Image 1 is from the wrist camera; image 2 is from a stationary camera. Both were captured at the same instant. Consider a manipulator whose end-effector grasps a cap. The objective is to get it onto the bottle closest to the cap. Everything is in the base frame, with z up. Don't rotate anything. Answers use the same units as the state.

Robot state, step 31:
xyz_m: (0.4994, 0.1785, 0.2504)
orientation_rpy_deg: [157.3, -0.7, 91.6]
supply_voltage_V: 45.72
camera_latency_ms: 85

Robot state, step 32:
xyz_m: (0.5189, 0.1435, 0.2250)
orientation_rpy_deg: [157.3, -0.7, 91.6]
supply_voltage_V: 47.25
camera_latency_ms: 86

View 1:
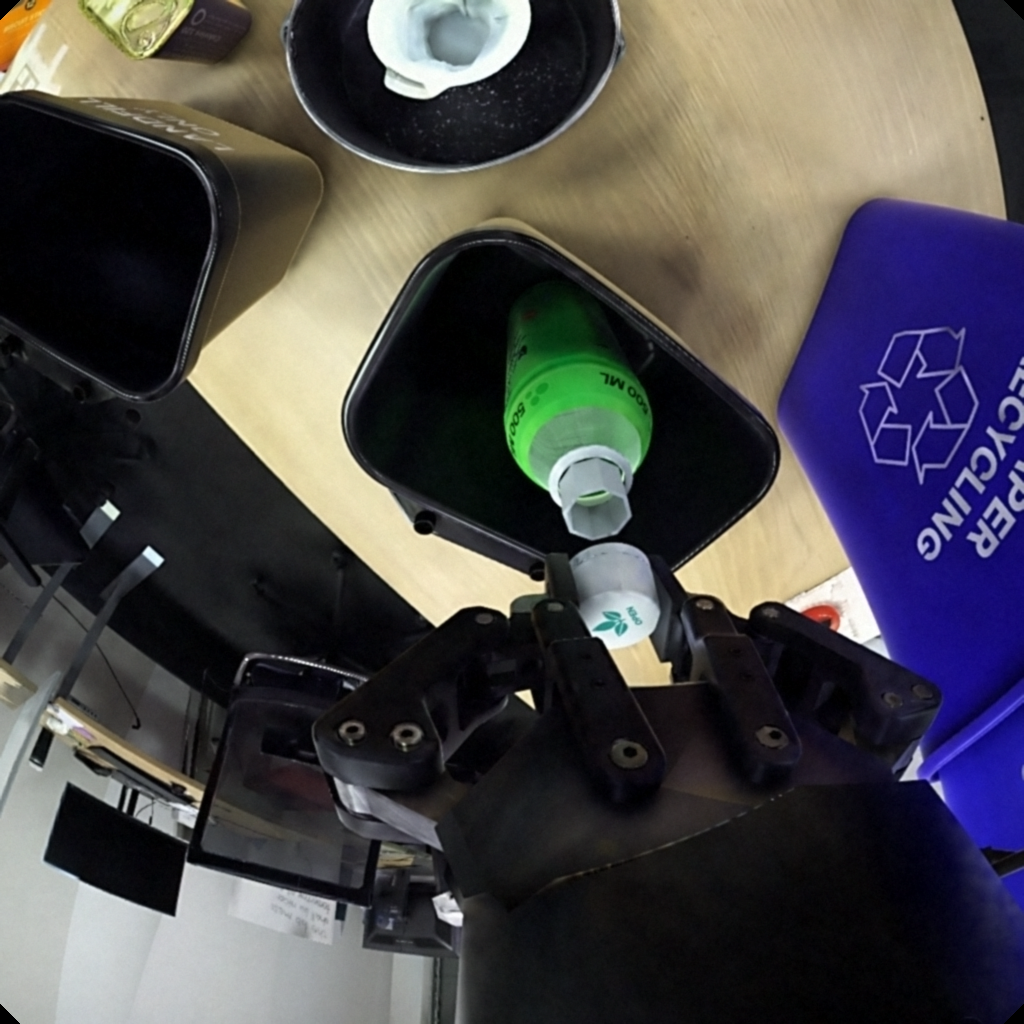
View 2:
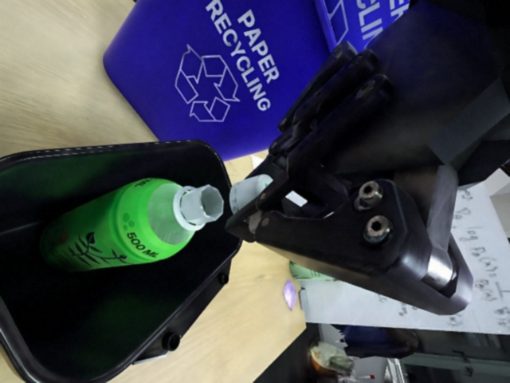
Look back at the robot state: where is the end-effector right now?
(0.5189, 0.1435, 0.2250)

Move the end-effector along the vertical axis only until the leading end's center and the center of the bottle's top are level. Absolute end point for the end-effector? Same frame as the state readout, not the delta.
(0.5189, 0.1435, 0.2069)

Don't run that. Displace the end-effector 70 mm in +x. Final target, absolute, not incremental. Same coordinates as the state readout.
(0.5889, 0.1435, 0.2250)
